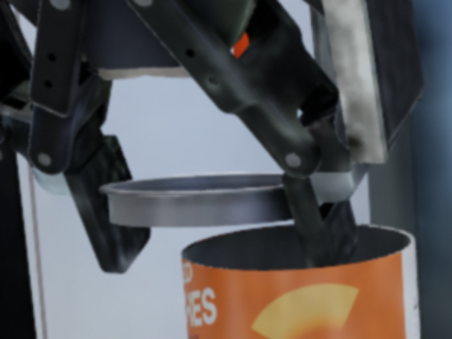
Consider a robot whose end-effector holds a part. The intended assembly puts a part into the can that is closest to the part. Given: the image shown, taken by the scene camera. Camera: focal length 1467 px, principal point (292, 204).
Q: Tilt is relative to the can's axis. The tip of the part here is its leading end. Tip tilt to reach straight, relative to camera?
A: 4.3° away from the camera.

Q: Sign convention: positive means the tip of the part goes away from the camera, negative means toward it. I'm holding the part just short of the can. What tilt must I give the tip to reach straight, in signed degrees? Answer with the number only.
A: 4.3

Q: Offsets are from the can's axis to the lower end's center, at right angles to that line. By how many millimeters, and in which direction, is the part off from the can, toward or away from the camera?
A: 19 mm away from the camera

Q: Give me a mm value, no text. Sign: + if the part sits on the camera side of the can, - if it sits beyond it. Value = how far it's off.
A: -19

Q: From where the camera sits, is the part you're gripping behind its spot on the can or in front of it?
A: Behind

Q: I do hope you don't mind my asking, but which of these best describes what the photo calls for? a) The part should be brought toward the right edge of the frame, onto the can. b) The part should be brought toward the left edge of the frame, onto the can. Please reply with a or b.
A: a

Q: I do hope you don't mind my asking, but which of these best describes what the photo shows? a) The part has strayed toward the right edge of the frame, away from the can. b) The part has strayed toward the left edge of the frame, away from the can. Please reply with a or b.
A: b

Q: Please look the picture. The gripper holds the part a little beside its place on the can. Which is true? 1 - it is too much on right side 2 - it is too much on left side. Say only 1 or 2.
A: 2
